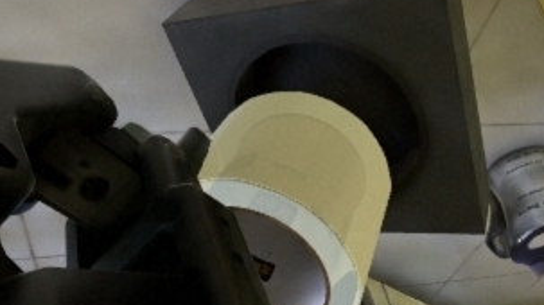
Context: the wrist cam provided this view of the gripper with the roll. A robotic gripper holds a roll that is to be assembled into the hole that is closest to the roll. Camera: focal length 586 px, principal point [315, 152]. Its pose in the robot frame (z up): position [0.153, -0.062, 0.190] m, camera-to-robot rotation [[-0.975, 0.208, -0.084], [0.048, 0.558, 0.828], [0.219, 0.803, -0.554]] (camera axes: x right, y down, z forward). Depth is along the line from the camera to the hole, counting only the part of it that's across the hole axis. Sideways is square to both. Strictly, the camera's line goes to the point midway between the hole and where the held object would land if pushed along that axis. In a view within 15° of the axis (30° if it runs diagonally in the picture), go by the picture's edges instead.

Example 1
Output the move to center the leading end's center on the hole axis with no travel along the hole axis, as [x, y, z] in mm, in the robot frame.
[-6.2, -13.5, -1.1]
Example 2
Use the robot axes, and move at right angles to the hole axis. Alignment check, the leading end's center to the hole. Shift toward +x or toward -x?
-x
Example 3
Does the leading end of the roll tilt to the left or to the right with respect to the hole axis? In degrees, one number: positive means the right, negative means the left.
-0.2
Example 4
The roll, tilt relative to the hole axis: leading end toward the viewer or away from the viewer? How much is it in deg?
Away, 8.1 degrees
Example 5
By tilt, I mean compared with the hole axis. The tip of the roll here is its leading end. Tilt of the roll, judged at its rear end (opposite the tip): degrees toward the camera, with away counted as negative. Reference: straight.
8.1°
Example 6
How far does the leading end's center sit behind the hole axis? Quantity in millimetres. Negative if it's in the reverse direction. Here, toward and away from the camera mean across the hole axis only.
14.9
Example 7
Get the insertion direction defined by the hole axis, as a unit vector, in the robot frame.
[-0.49, 0.29, -0.82]
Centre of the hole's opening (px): [323, 128]
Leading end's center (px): [300, 173]
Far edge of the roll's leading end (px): [268, 233]
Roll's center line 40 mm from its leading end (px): [257, 255]
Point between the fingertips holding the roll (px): [259, 225]
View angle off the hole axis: 40.2 degrees
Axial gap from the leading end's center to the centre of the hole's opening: 7.4 mm
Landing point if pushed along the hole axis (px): [307, 159]
